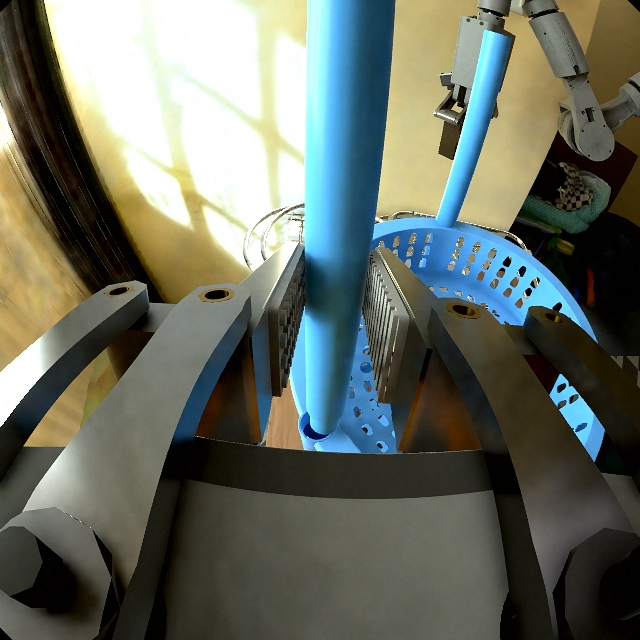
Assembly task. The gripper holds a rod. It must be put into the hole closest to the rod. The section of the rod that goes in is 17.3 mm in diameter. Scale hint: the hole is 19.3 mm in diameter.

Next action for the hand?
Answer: Swing the rod's back end 13 degrees toward the bottom of the picture, pivoting on its bottom. Shift the rod 4.5 mm to the left. Then slide it straight in.
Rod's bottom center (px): (324, 422)
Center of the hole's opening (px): (316, 424)
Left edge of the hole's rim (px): (300, 423)
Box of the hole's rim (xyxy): [300, 409, 333, 439]
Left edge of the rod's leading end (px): (310, 422)
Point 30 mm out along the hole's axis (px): (316, 409)
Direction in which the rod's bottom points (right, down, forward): [-0.03, 0.74, 0.67]
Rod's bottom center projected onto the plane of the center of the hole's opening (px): (324, 424)
